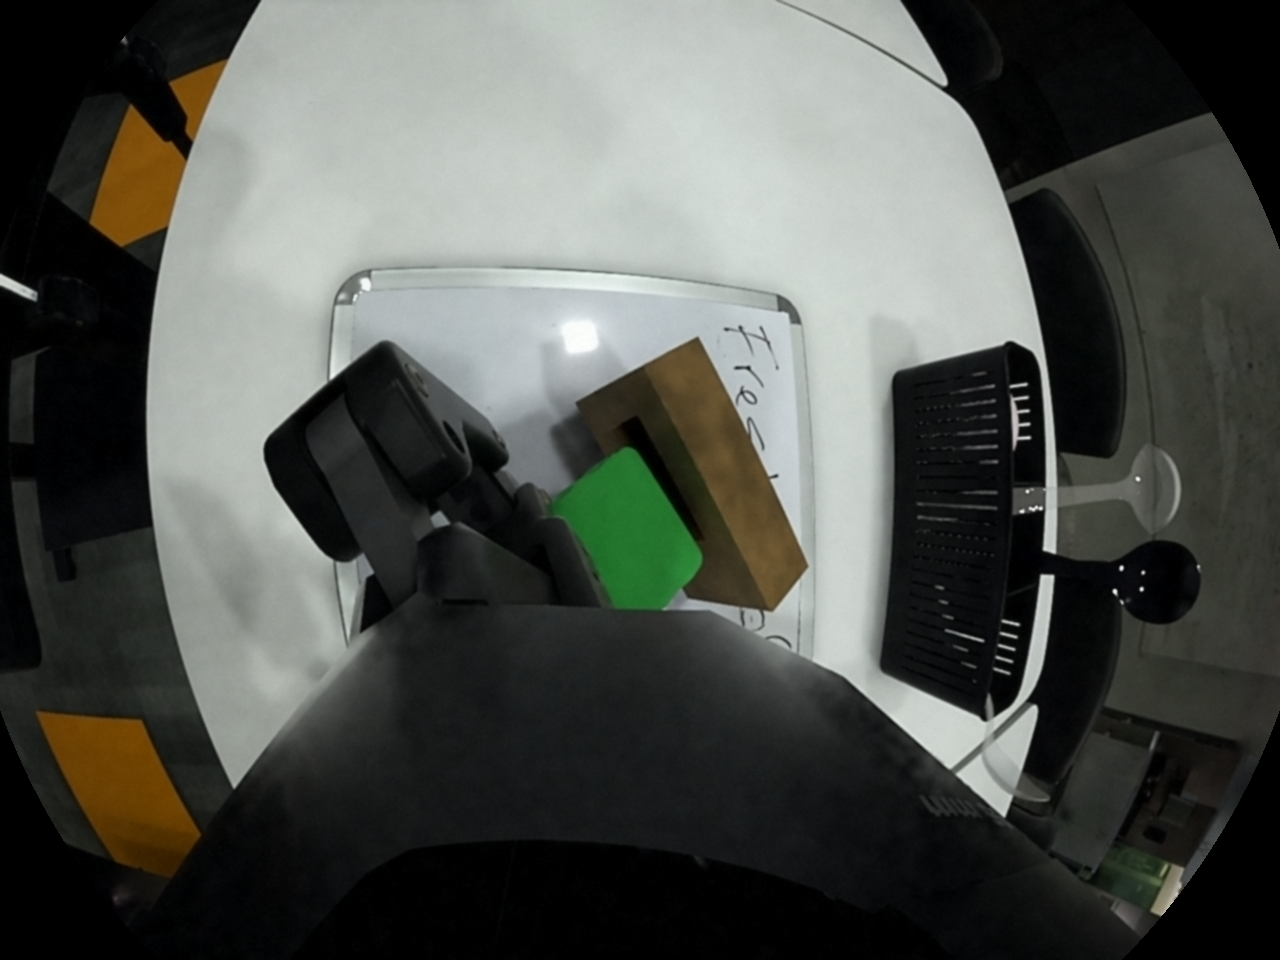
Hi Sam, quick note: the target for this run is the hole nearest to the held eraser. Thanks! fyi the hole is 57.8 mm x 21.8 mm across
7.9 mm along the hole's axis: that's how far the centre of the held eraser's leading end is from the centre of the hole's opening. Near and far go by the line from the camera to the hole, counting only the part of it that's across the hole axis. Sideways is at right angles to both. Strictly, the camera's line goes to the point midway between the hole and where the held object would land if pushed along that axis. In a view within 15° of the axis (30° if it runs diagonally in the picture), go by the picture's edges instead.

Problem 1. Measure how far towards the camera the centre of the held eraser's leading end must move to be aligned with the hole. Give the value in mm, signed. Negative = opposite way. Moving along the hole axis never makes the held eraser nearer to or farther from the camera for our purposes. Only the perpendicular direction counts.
-1
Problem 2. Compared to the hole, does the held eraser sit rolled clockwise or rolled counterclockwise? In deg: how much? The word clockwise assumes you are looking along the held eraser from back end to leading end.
4 deg counterclockwise
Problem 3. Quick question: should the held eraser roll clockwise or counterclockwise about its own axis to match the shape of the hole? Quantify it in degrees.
4 deg clockwise
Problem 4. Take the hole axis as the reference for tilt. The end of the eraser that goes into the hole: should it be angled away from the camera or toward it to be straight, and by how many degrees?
Toward the camera, 4°
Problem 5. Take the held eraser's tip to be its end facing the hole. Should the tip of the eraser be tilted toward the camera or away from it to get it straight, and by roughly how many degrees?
Toward the camera, 4°
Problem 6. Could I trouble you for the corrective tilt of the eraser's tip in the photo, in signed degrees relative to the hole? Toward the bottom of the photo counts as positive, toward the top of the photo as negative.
+2°
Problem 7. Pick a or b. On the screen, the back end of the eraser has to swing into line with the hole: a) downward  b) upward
b
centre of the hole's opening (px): (657, 482)
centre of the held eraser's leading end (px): (655, 506)
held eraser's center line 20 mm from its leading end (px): (622, 536)
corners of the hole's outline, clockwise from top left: (609, 426), (638, 415), (706, 540), (673, 540)
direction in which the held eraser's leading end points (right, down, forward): [0.63, -0.52, 0.57]
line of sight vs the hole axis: 58 deg
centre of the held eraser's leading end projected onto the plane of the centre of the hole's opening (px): (669, 495)
